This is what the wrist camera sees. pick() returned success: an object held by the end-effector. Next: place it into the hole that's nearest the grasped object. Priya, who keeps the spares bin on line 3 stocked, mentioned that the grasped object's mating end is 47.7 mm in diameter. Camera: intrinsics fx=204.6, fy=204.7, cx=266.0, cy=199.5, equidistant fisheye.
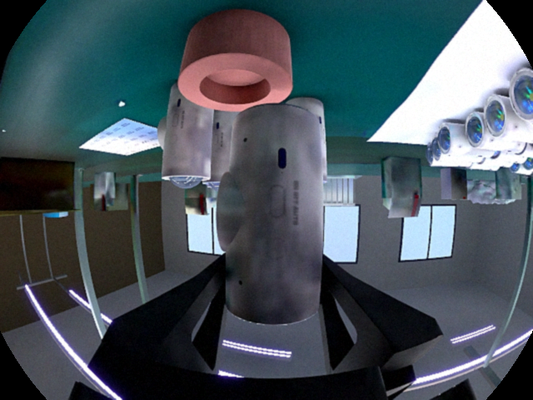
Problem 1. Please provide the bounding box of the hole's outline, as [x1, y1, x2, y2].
[199, 69, 270, 104]
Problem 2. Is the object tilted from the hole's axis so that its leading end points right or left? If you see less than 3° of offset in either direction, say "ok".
ok
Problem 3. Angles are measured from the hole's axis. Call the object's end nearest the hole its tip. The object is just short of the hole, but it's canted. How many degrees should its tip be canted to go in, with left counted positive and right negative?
+2°
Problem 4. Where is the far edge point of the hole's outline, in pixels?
(237, 104)
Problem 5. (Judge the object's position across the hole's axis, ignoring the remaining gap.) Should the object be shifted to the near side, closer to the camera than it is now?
No
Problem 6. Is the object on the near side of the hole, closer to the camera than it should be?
Yes
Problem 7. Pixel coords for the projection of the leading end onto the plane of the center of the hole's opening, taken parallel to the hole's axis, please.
(275, 75)
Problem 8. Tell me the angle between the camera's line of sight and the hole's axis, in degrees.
60°
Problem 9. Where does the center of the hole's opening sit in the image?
(234, 89)
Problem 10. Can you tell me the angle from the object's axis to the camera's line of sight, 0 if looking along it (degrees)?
63°
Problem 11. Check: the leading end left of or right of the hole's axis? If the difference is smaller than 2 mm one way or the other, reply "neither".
Right
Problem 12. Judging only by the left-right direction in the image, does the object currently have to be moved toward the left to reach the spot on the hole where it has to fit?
Yes
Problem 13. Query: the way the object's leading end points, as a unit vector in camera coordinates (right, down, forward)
[0.03, -0.99, 0.11]
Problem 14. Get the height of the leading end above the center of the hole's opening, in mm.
33.8 mm
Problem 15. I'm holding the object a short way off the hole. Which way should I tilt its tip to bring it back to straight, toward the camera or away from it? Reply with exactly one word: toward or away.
toward
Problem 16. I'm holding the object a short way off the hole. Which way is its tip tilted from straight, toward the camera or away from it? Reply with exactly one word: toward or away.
away
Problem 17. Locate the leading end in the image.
(276, 125)
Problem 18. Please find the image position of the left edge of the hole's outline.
(200, 91)
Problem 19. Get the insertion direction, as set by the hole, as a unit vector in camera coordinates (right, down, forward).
[0.00, -1.00, -0.01]
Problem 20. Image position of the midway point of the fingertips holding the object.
(273, 261)
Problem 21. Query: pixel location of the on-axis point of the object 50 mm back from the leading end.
(275, 217)
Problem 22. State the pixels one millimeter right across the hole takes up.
1.5
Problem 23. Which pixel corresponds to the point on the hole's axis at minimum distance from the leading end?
(232, 134)
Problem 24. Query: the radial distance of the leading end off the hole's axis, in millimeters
32.0 mm
